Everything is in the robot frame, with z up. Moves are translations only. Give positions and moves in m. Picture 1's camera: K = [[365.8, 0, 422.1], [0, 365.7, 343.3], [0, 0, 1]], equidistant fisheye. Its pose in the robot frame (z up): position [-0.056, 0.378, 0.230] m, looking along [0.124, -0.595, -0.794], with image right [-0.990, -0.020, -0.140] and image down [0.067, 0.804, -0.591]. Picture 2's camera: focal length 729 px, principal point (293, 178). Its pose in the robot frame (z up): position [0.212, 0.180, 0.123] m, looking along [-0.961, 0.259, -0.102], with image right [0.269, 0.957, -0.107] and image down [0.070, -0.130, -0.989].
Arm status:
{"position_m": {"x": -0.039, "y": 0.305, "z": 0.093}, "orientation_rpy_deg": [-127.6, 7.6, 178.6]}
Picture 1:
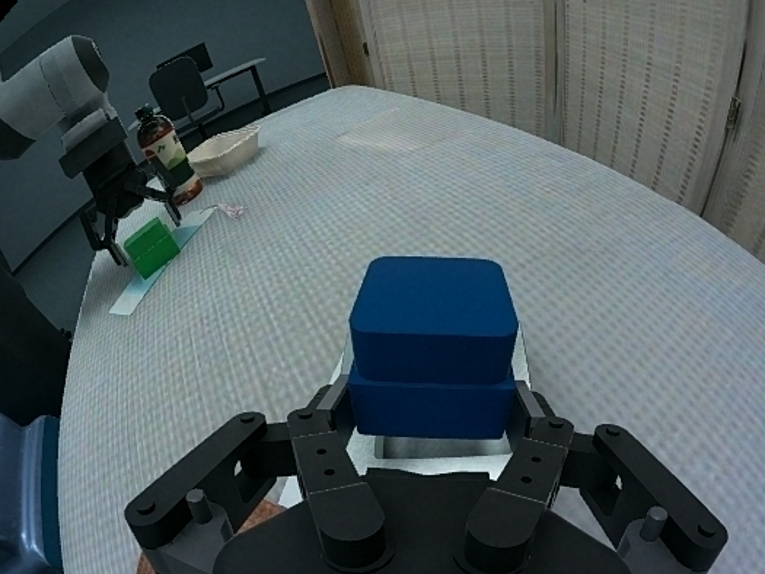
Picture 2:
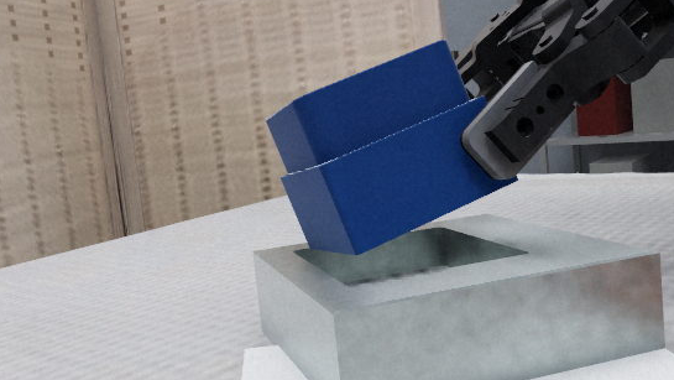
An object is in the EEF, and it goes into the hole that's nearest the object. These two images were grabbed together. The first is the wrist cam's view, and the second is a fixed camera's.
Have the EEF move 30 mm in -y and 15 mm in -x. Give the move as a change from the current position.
{"x": -0.015, "y": -0.030, "z": 0.000}
